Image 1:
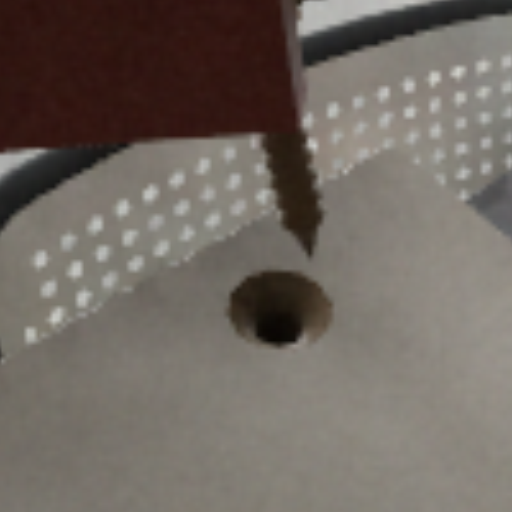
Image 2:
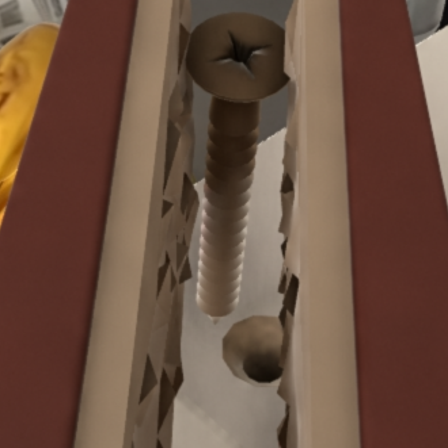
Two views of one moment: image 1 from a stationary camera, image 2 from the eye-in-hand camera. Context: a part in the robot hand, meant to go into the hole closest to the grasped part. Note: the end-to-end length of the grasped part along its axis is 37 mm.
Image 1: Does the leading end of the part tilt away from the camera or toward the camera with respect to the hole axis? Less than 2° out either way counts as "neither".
neither

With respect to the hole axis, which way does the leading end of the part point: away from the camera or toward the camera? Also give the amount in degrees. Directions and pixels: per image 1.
1° toward

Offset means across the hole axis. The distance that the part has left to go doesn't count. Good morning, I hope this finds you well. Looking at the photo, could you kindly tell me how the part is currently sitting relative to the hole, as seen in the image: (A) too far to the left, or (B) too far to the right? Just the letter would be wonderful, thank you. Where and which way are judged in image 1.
B

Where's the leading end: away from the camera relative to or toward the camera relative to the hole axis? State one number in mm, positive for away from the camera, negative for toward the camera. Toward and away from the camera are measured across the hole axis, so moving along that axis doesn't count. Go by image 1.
4.4

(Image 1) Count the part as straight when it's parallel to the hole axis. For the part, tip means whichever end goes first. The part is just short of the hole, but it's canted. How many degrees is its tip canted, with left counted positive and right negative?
-13°

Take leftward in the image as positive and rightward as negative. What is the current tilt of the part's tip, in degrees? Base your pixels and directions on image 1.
-13°
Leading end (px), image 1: (312, 260)
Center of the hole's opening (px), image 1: (279, 309)
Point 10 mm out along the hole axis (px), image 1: (286, 212)
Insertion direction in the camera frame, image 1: [0.02, 0.60, 0.80]
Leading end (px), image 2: (214, 325)
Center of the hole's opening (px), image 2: (265, 350)
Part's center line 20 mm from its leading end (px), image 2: (227, 197)
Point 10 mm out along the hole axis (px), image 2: (276, 269)
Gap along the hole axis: 0.7 mm
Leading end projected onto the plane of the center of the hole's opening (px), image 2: (214, 330)
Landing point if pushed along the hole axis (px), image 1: (311, 266)
